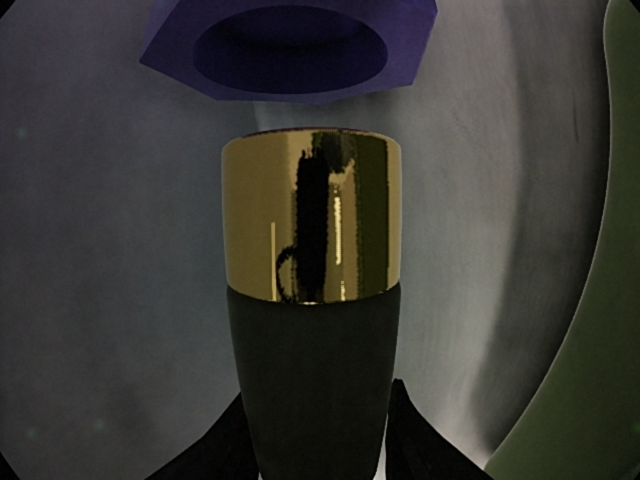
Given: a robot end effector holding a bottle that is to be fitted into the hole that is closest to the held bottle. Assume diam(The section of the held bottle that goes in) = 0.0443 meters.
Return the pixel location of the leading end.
(311, 147)

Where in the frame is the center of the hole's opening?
(289, 62)

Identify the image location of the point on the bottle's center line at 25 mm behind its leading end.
(312, 245)

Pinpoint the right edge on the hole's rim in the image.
(384, 67)

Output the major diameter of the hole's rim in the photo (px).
196

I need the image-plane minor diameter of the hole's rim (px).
89

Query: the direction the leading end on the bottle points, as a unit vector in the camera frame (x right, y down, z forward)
[-0.01, -0.99, -0.15]

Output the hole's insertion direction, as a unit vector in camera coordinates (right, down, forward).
[0.00, -0.99, -0.17]

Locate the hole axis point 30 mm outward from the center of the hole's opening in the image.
(288, 175)

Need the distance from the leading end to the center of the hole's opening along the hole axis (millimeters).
22.8

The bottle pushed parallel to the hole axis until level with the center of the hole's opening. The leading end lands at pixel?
(311, 66)

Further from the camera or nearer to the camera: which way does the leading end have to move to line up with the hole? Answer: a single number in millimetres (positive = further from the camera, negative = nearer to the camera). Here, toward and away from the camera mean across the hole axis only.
-2.6

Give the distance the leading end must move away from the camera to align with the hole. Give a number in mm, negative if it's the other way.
-2.6

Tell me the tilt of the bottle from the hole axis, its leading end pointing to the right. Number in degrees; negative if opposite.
-1

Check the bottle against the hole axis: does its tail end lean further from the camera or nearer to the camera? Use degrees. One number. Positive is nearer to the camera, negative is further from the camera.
1

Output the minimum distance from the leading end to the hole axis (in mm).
6.3
